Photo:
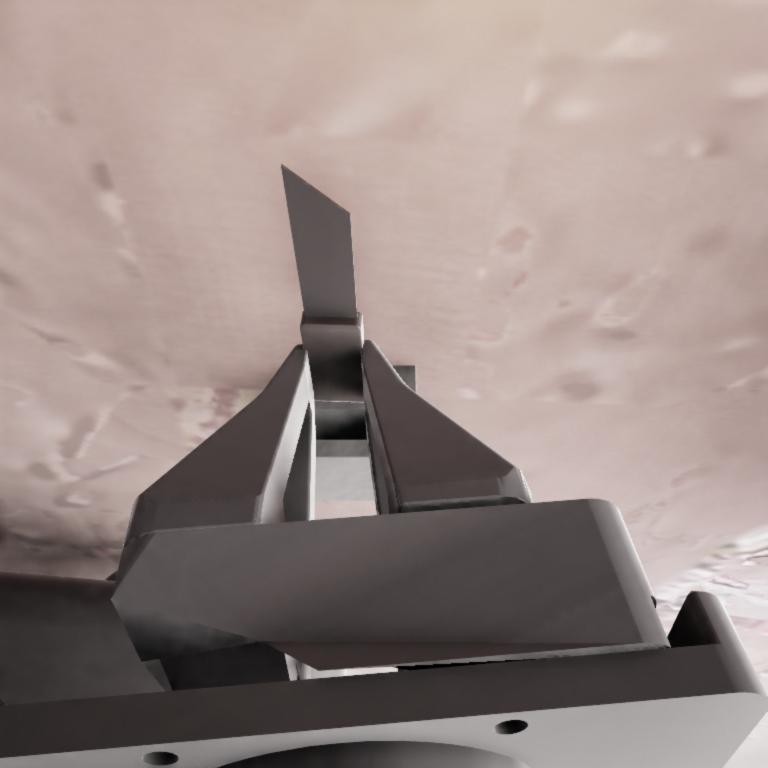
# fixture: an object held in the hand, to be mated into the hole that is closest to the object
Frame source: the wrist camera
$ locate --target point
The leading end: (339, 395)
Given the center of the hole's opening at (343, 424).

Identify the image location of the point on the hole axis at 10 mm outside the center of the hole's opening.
(341, 403)
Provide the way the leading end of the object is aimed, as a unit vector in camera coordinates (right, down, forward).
[0.02, 0.60, 0.80]
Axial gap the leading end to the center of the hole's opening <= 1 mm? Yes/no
no
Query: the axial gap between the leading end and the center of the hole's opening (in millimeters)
18
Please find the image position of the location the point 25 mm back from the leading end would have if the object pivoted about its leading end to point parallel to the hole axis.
(332, 332)
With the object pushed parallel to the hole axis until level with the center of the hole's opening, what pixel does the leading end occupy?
(344, 433)
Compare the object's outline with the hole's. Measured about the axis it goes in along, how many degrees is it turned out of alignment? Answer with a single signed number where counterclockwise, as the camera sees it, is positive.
-2 degrees
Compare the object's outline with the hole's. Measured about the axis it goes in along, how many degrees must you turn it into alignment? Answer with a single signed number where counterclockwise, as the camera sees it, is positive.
+2 degrees
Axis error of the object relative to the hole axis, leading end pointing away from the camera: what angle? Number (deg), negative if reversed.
0
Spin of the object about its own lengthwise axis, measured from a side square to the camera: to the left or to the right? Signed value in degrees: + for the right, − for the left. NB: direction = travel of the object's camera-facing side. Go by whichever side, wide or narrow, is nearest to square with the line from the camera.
-11
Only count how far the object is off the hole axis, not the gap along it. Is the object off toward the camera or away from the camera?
toward the camera
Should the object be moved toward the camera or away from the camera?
away from the camera
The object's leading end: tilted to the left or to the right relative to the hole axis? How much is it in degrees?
0°
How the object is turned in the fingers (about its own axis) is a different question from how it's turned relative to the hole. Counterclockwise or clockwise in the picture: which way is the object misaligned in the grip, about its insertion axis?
clockwise
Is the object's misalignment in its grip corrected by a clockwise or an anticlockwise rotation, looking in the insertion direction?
Anticlockwise
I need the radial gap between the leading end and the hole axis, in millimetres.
3
